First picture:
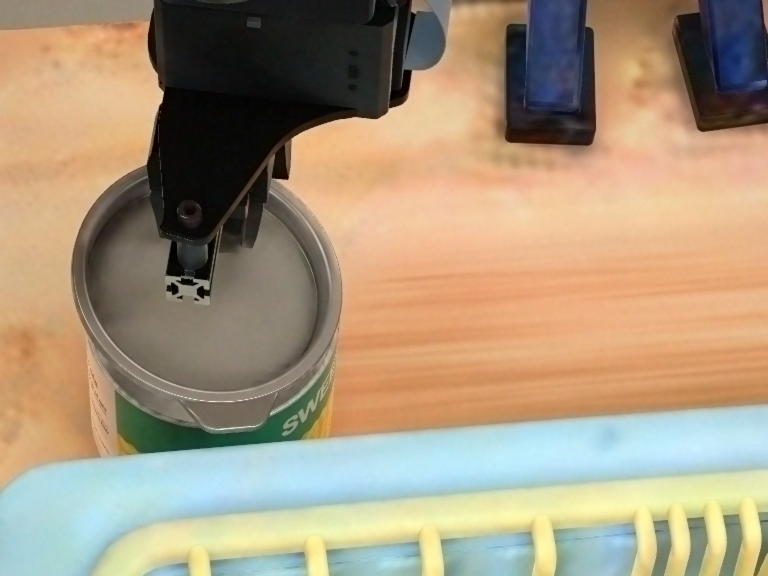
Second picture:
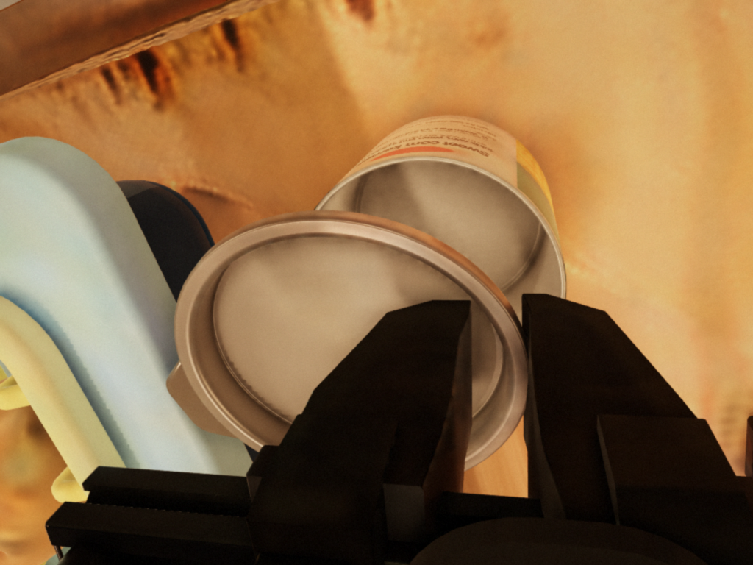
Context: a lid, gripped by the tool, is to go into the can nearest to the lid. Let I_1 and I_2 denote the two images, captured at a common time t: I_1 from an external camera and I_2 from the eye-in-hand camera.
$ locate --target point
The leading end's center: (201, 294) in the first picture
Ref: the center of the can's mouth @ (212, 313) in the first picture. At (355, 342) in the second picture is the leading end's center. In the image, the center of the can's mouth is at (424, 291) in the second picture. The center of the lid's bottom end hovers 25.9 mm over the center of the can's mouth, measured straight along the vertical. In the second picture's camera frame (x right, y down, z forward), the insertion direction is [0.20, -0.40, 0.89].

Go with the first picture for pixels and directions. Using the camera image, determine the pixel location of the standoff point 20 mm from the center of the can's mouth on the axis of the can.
(212, 272)
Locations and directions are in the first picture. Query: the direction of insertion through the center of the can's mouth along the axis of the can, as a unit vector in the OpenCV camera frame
[-0.05, 0.48, 0.88]
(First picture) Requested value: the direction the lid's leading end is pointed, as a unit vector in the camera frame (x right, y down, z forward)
[-0.25, 0.45, 0.86]
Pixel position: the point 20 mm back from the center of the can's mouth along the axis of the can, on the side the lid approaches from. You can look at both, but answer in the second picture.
(410, 334)
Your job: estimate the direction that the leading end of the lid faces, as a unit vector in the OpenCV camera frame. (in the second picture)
[0.18, -0.57, 0.80]
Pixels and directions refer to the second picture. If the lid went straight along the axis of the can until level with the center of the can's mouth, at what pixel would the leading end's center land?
(382, 285)
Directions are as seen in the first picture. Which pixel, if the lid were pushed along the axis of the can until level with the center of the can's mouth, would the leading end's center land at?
(201, 347)
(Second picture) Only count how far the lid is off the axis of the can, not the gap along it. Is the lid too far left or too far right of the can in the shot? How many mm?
Left, 9.1 mm
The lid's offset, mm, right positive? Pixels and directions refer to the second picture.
-9.1 mm
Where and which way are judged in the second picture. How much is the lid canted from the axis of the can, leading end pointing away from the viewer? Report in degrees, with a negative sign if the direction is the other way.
-10
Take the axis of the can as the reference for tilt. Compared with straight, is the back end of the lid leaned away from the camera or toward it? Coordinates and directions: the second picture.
Away from the camera
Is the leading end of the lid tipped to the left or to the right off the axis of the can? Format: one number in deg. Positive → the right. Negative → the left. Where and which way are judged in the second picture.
-5
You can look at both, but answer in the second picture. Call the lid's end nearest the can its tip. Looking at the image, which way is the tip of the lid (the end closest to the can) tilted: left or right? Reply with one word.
left
